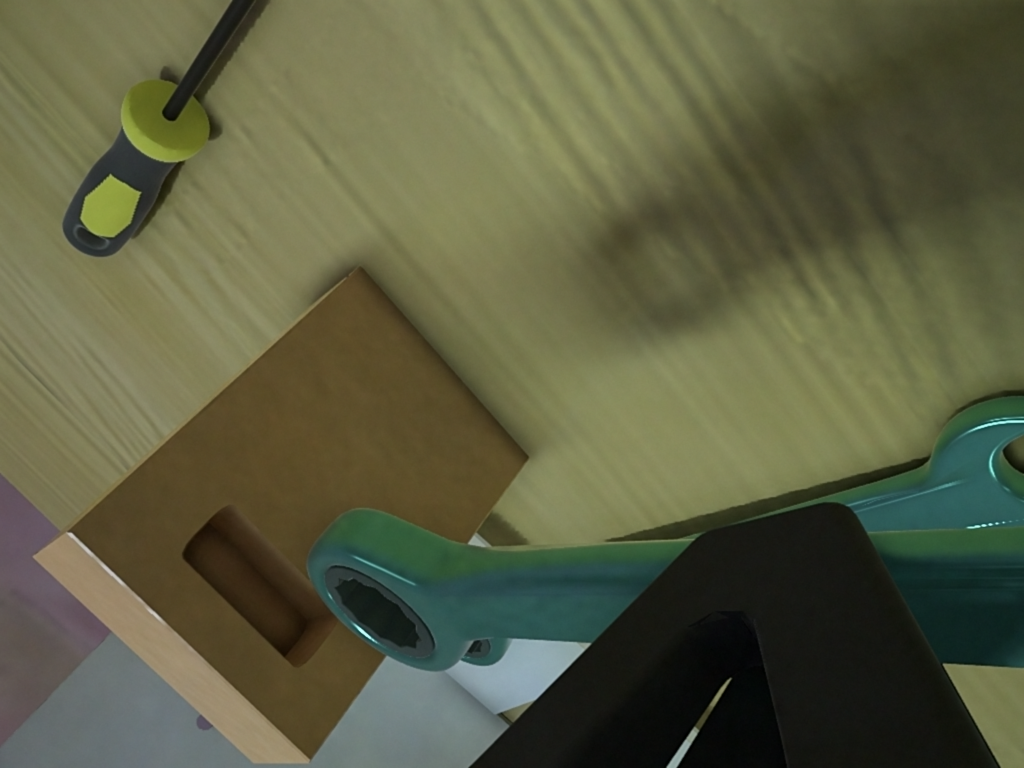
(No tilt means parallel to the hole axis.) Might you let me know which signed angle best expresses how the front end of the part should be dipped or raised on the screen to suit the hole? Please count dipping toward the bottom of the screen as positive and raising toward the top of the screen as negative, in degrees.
+9°
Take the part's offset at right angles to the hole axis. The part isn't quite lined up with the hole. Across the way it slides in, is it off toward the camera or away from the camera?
toward
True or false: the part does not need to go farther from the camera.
False
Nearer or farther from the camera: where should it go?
farther
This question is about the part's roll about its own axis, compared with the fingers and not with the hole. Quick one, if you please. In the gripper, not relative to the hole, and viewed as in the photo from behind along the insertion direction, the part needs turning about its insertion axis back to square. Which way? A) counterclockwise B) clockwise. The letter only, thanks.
B
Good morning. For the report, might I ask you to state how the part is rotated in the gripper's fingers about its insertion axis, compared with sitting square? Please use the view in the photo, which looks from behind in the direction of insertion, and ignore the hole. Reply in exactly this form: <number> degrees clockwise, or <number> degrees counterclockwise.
2 degrees counterclockwise
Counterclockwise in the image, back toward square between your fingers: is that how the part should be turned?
No
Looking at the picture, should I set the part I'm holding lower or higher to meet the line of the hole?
higher
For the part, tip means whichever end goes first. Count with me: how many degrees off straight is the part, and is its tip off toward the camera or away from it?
2 degrees, toward the camera.
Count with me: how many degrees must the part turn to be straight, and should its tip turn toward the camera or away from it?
2 degrees, away from the camera.
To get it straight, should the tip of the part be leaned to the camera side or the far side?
Lean it 2° to the far side.
